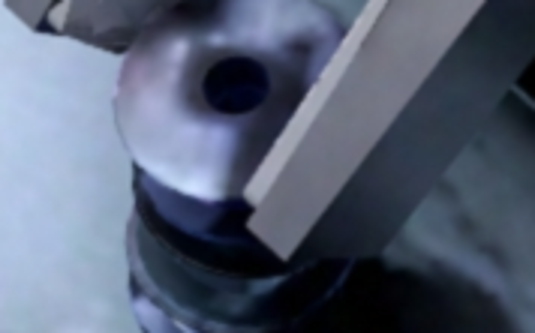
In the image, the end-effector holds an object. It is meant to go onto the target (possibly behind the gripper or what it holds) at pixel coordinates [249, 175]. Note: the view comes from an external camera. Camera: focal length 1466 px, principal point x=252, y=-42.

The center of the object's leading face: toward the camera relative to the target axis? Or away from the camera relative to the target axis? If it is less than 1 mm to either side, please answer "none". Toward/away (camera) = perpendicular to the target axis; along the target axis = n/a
none

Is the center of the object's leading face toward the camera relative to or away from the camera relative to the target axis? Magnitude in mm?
Away, 0.5 mm

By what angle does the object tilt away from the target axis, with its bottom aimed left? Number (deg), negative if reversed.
-8

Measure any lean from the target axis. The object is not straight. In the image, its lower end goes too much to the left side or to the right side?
right

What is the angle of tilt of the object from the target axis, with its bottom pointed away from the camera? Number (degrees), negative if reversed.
+7

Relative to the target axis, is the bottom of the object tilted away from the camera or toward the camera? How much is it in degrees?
Away, 7°
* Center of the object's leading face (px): x=249, y=136
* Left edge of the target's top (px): x=131, y=171
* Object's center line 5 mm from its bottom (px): x=242, y=108
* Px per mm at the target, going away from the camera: 8.7
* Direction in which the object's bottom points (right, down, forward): [0.12, 0.60, 0.79]
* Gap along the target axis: 5.4 mm
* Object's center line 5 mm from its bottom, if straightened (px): x=250, y=102
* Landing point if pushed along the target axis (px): x=248, y=171
